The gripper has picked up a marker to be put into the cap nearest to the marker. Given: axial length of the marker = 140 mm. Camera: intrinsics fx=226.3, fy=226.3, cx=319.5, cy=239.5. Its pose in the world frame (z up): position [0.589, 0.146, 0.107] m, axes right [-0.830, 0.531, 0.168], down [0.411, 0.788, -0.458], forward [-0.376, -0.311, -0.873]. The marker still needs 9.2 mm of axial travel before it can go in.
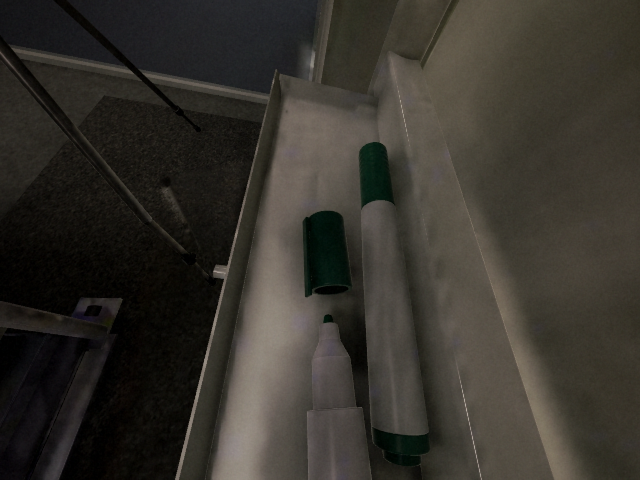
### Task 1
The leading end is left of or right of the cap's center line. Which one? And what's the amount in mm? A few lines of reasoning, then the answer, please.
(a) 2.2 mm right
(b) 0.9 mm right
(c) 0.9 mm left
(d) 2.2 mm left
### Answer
Leading end at (327, 314), cap at (331, 290)
Gap along the axis ≈ 9.2 mm
Pushed straight in, it lands at (326, 291)
Its miss has a component of 5.4 px left
Scale that way ≈ 2.44 px/mm
Offset = 5.4 / 2.44 = 2.2 mm
Answer: d
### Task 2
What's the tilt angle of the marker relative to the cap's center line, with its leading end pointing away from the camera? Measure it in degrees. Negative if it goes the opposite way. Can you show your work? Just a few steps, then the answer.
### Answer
If it were straight, the marker would be seen about 82° from end-on
It's seen about 71° from end-on
Its rear end leans 82 - 71 = 11° closer to the camera, so its leading end points farther from the camera
Answer: 11
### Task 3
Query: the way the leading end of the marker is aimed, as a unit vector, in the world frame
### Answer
[-0.51, -0.84, -0.17]
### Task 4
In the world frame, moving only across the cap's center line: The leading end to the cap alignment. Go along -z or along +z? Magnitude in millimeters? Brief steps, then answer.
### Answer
Move right ≈ 2.2 mm, along [-0.85, 0.47, 0.22]
Move farther from the camera ≈ -2.3 mm, along [-0.20, 0.10, -0.98]
z: 2.2 × 0.22 + -2.3 × -0.98 = 2.7 mm
Answer: 2.7 mm +z
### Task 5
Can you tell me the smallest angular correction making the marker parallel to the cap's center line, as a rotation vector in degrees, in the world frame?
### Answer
[-9, 5, 2]
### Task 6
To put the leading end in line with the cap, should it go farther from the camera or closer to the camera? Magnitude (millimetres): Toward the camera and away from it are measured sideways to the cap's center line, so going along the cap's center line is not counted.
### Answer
2.3 mm closer
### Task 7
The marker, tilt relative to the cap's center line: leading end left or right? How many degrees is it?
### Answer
0°
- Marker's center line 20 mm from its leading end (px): (332, 372)
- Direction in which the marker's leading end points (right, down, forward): [-0.05, -0.79, 0.61]
